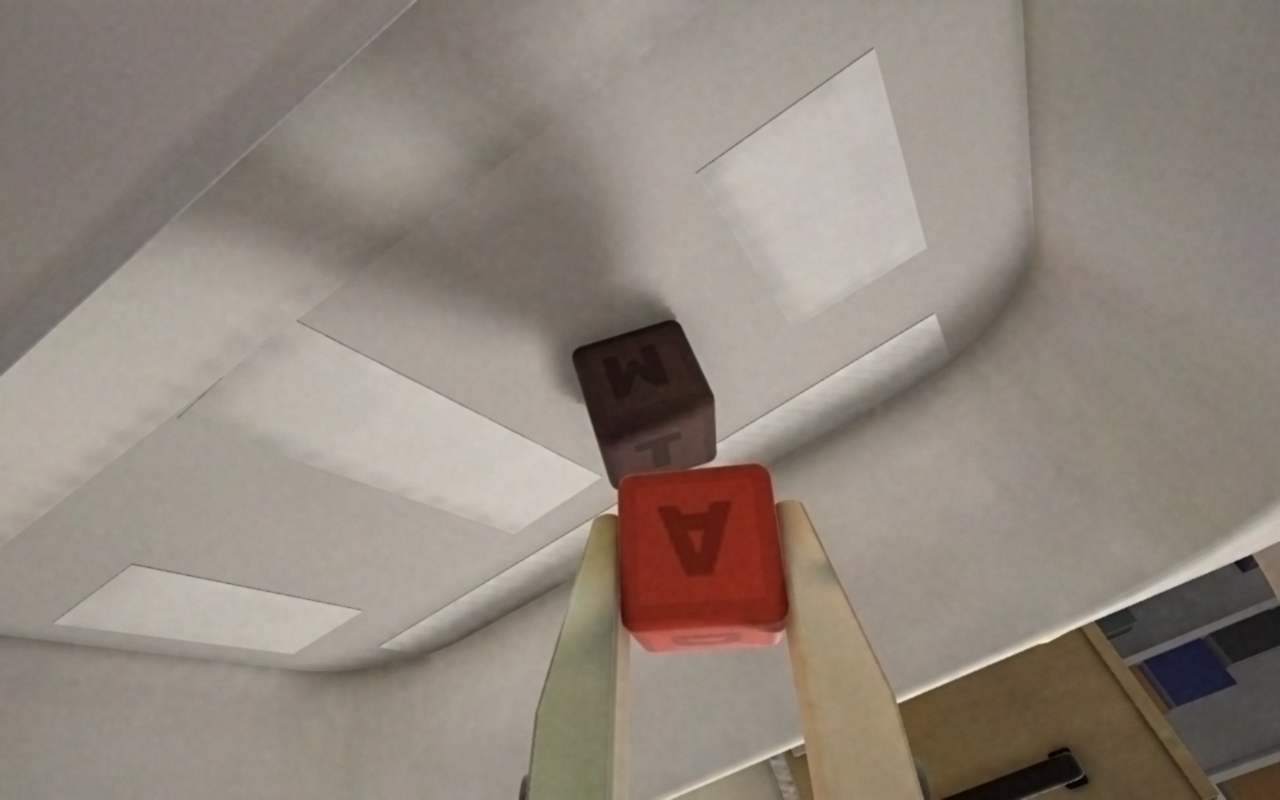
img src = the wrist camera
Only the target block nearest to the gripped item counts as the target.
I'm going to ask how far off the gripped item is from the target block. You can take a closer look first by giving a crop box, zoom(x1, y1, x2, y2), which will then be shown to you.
zoom(370, 210, 960, 800)
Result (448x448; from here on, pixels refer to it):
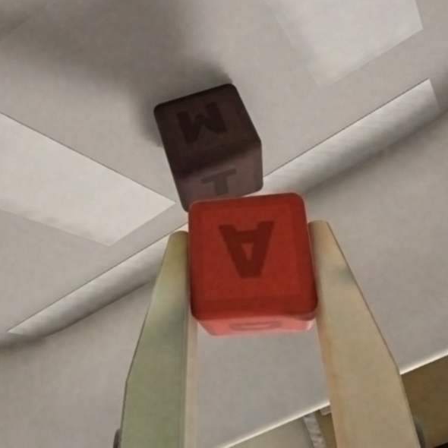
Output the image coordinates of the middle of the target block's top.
(222, 183)
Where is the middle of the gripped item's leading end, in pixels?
(247, 213)
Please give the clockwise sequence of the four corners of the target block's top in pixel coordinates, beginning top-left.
(174, 172), (261, 145), (263, 192), (187, 216)
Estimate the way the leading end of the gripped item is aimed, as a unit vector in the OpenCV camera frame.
[-0.04, -0.87, 0.49]
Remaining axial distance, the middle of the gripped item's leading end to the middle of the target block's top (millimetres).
24.6 mm
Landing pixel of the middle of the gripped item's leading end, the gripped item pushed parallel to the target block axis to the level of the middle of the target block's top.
(224, 155)
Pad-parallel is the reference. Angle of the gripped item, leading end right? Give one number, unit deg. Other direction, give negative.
0
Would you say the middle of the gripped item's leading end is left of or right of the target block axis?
Right
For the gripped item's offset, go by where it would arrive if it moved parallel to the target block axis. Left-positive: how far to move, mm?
4.3 mm
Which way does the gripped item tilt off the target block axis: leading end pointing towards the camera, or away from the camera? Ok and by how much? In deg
6° towards
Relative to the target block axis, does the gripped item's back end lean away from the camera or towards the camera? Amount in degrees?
6° away
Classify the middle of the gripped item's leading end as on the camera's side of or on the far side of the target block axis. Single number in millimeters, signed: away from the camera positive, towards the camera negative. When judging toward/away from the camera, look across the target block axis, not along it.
-16.9
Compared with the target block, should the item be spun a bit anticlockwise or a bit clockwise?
clockwise
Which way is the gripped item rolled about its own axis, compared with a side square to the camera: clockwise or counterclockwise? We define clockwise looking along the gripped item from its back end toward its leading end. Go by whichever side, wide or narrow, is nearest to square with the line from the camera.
Counterclockwise
